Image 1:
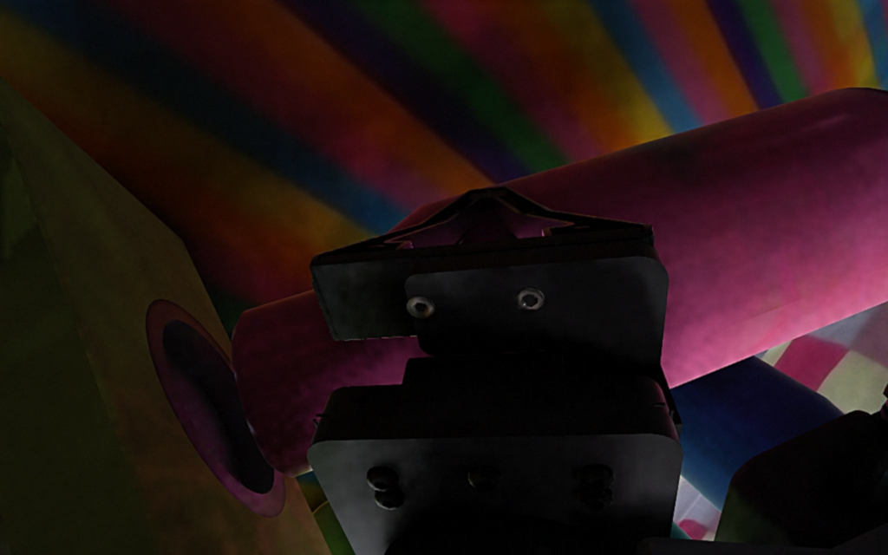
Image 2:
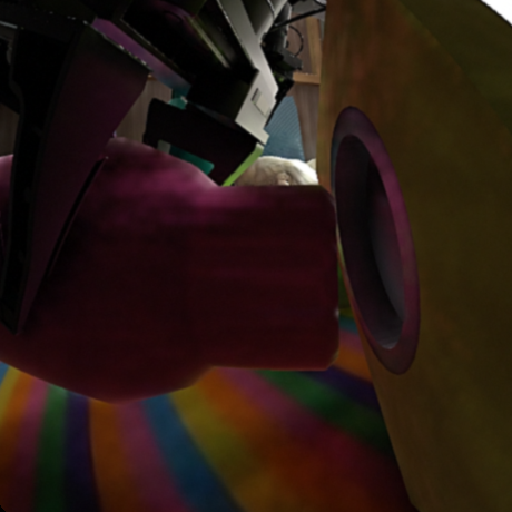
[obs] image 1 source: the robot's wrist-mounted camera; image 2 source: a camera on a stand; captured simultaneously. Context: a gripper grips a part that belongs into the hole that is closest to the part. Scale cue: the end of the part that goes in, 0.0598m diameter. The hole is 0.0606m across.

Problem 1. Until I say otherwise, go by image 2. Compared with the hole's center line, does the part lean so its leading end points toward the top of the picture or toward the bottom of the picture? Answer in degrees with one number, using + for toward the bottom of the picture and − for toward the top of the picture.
10

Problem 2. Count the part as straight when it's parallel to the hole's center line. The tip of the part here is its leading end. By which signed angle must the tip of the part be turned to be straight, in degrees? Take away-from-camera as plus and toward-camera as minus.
+7°

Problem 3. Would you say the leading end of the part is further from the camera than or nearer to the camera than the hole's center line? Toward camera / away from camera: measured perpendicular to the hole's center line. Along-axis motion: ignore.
further

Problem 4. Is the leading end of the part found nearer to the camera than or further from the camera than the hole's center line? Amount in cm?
1.65 cm further

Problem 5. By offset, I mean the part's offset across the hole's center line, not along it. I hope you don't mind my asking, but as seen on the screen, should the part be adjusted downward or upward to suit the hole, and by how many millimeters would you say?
Upward, 8.6 mm

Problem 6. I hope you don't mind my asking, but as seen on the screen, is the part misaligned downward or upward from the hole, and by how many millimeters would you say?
Downward, 8.6 mm
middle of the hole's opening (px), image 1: (223, 403)
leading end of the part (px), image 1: (260, 395)
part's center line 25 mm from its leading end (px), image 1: (330, 371)
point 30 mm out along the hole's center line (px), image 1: (310, 354)
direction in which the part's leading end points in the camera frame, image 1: [-0.94, 0.30, -0.18]
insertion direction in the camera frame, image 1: [-0.85, 0.49, -0.20]
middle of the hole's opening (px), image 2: (360, 243)
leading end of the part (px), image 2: (334, 277)
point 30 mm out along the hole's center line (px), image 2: (253, 262)
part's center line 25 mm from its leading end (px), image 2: (259, 277)
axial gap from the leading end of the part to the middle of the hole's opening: 0.66 cm
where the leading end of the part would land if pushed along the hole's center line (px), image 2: (354, 273)
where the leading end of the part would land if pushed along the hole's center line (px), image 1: (242, 405)

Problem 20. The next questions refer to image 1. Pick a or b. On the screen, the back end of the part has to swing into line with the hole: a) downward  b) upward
b
